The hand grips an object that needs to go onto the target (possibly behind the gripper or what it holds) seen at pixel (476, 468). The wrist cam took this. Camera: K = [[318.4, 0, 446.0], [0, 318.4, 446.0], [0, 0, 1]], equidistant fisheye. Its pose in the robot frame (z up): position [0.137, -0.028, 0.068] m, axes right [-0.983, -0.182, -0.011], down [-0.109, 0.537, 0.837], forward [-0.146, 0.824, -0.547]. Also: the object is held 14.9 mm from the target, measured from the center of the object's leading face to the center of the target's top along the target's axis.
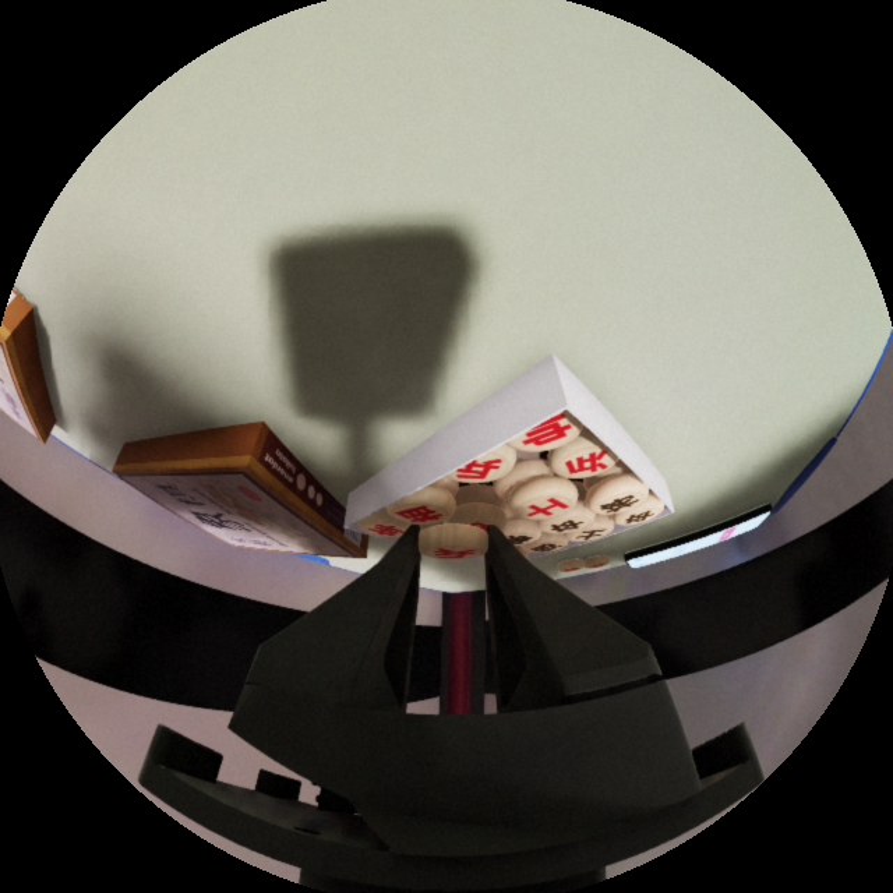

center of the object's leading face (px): (453, 532)
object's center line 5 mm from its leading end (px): (453, 545)
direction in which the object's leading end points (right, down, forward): [0.01, -0.85, 0.53]
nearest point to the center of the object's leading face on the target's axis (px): (478, 511)
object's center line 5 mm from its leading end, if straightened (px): (453, 545)
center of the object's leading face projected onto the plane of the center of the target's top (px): (453, 495)
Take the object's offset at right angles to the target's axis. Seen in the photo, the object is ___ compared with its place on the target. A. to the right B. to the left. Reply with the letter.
B
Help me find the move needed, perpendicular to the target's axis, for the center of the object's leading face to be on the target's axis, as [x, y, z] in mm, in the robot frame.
[-3.1, -22.5, 0.0]
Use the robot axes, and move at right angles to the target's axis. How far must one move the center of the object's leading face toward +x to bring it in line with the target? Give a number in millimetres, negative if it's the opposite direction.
-3
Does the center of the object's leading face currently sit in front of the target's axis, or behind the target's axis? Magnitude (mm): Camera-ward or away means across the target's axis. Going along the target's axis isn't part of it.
21 mm behind
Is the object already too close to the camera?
No
